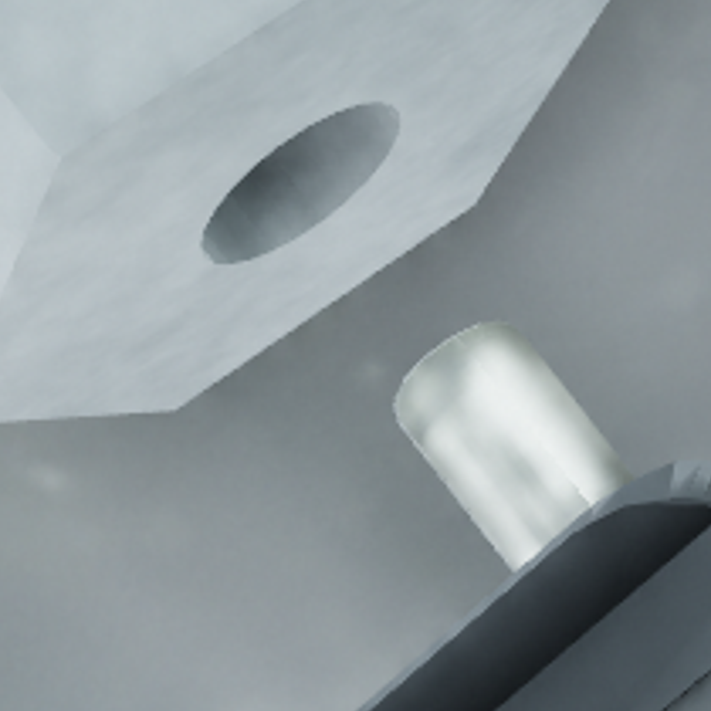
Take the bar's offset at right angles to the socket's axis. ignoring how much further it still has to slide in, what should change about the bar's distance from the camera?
make it closer
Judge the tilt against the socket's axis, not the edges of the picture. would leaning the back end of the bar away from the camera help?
yes
